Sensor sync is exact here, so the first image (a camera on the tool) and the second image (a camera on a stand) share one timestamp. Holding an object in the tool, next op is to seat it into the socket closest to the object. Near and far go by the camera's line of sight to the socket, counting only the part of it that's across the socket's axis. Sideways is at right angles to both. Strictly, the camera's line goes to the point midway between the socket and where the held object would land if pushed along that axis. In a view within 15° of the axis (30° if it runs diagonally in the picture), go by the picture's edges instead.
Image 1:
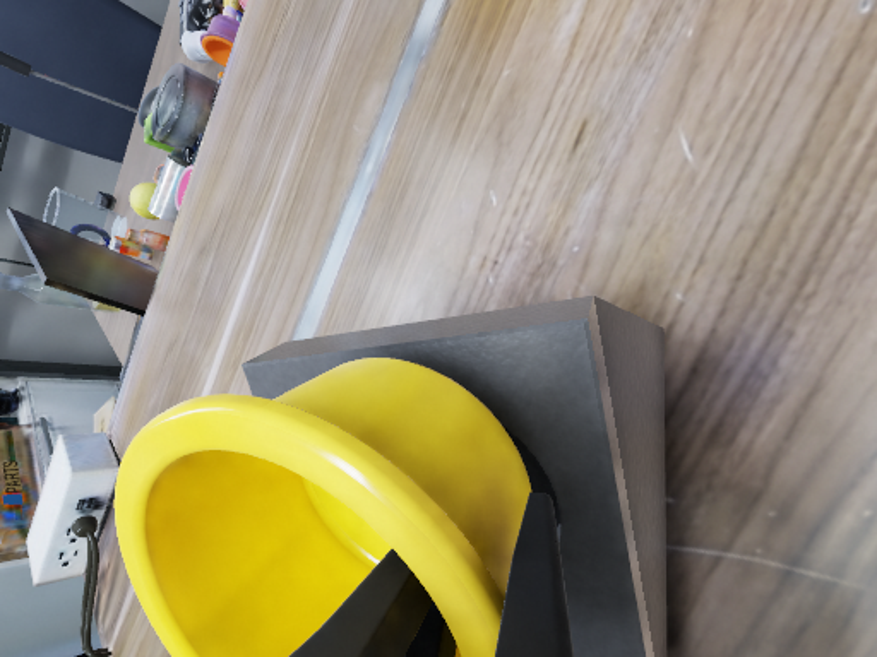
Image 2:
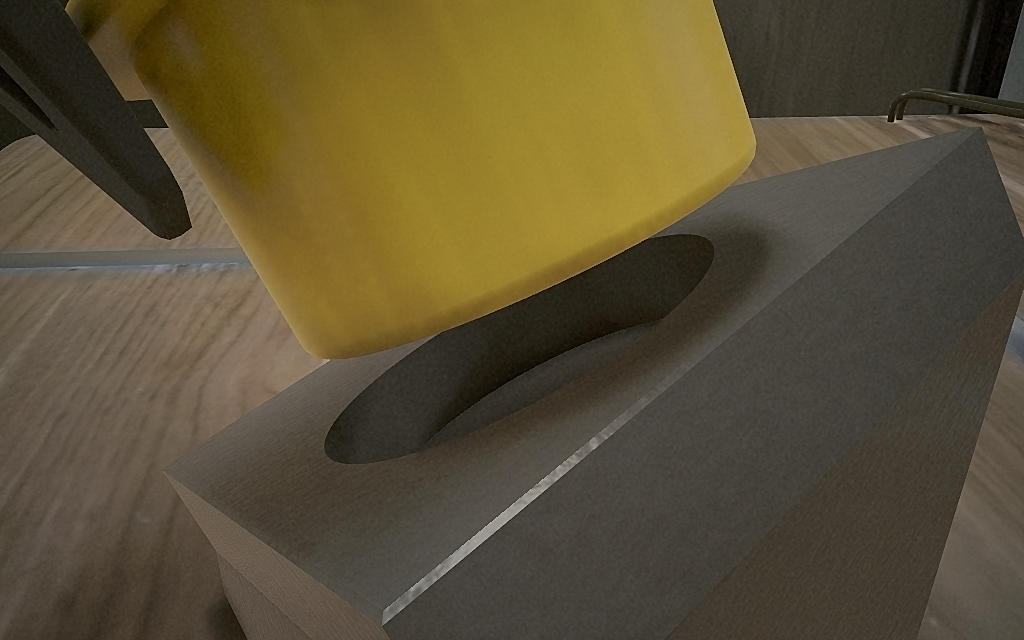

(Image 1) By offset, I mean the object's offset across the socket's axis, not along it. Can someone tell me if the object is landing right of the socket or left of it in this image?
It's landing left of it.

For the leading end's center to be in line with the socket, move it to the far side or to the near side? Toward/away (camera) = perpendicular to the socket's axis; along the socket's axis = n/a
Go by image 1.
far side

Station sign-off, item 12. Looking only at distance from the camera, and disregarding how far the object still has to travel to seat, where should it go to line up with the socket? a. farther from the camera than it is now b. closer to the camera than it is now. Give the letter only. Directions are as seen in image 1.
a

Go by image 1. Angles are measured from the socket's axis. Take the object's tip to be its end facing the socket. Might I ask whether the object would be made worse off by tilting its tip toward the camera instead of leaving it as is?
Yes

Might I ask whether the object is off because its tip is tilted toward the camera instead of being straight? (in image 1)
Yes

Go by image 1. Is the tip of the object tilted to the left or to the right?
The tip is tilted to the right.

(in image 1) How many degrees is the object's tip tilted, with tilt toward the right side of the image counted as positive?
2.8°
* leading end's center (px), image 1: (406, 476)
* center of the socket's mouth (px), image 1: (438, 505)
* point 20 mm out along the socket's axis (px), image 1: (411, 553)
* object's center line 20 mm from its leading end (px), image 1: (364, 527)
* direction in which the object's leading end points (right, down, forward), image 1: [0.40, -0.31, 0.86]
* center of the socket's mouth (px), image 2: (513, 337)
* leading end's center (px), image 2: (529, 253)
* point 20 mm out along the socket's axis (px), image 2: (455, 230)
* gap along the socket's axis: 13.9 mm
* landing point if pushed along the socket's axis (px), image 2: (573, 337)
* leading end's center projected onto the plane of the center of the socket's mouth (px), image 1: (426, 448)
